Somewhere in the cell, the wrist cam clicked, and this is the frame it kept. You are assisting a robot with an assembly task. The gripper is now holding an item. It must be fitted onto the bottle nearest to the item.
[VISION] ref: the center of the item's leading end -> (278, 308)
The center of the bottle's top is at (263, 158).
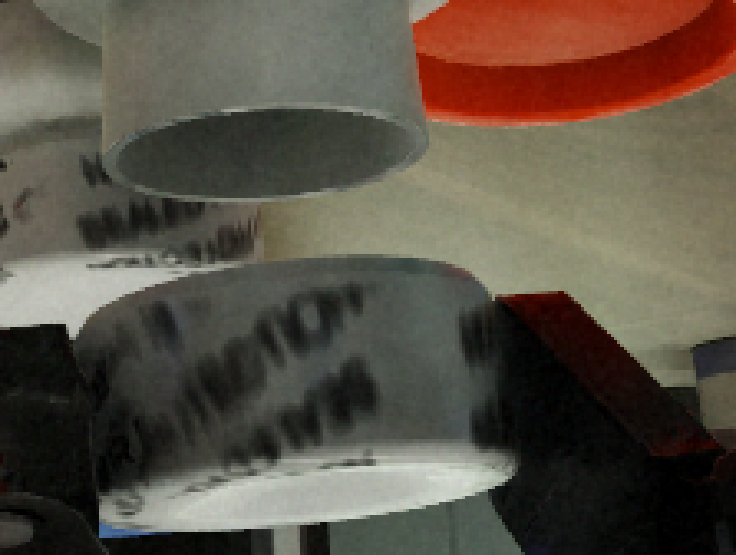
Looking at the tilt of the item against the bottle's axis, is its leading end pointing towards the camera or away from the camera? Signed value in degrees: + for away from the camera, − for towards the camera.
1

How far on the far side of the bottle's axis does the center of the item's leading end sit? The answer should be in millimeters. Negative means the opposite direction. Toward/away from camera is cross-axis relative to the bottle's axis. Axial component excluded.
-0.3

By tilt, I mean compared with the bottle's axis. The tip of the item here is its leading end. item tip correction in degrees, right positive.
4

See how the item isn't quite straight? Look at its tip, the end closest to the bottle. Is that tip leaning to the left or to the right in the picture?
Left

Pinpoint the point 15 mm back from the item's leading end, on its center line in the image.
(299, 470)

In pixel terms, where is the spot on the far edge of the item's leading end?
(280, 350)

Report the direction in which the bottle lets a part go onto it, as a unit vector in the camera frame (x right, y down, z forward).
[-0.02, -0.95, 0.30]

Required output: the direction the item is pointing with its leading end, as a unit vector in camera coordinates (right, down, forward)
[-0.08, -0.95, 0.31]

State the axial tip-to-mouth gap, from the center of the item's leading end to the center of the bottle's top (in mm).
14.6 mm

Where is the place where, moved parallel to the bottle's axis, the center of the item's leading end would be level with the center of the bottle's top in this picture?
(268, 157)

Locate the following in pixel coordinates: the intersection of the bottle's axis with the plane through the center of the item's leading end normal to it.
(272, 309)

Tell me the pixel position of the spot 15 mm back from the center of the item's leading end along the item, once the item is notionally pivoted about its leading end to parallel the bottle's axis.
(288, 471)
